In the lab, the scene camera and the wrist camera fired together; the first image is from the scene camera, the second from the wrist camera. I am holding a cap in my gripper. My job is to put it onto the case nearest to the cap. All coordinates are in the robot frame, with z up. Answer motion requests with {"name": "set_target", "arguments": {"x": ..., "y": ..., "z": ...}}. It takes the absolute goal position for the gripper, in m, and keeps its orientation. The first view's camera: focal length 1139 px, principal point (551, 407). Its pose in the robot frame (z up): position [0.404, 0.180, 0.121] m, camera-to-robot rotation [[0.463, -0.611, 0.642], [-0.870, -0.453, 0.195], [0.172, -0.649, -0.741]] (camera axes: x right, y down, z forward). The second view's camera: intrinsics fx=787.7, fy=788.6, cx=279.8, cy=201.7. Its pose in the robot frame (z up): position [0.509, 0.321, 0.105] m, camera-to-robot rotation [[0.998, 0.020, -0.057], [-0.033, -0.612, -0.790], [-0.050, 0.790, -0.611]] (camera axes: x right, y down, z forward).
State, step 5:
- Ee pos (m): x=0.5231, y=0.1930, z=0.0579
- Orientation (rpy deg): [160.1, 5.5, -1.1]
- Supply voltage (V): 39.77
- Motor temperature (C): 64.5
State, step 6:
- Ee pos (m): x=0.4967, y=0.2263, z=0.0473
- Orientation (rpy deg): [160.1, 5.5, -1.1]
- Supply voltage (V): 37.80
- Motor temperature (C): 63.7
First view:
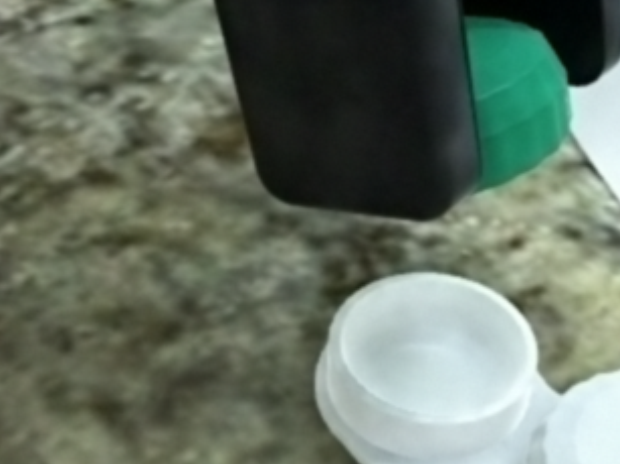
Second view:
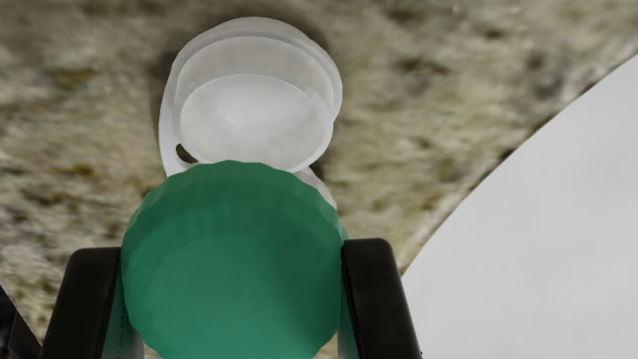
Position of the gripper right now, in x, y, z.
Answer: x=0.4967, y=0.2263, z=0.0473
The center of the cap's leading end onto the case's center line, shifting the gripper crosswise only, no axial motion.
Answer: {"name": "set_target", "arguments": {"x": 0.4964, "y": 0.2222, "z": 0.0473}}
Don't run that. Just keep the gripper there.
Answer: {"name": "set_target", "arguments": {"x": 0.4967, "y": 0.2263, "z": 0.0473}}
